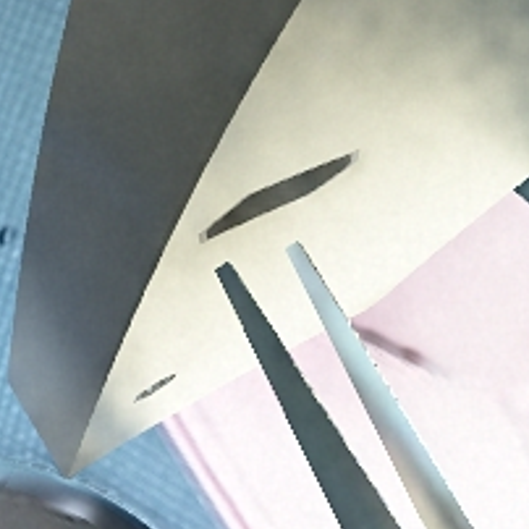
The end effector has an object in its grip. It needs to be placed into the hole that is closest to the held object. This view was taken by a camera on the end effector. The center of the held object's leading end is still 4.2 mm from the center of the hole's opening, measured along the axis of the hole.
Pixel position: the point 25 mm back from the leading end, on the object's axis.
(379, 467)

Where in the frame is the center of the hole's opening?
(279, 194)

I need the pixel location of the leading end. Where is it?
(257, 254)

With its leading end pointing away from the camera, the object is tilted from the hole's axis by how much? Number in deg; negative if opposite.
14

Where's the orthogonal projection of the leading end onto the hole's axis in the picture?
(300, 229)

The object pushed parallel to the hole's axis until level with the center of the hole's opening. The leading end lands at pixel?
(236, 219)

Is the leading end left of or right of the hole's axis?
Left

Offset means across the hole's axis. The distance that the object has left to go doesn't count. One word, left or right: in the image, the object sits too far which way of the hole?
left
